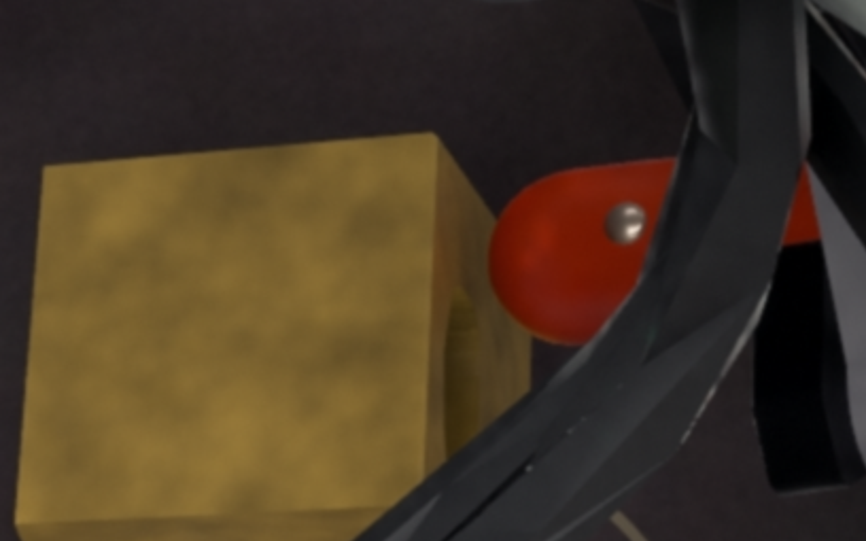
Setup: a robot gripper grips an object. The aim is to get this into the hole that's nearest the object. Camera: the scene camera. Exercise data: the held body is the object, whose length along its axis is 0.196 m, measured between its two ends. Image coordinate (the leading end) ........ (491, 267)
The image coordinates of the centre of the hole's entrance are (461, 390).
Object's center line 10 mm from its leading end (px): (579, 256)
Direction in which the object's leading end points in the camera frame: [-0.89, 0.10, 0.44]
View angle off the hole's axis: 75°
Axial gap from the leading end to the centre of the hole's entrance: 2.7 mm
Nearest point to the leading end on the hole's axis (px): (486, 388)
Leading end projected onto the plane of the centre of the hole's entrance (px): (467, 269)
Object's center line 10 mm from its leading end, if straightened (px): (581, 260)
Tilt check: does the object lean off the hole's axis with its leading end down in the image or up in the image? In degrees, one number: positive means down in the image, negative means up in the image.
+3
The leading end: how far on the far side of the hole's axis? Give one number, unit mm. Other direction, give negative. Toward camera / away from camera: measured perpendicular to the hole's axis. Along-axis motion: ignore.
+5.7
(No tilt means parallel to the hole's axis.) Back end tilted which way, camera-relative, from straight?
Toward the camera.
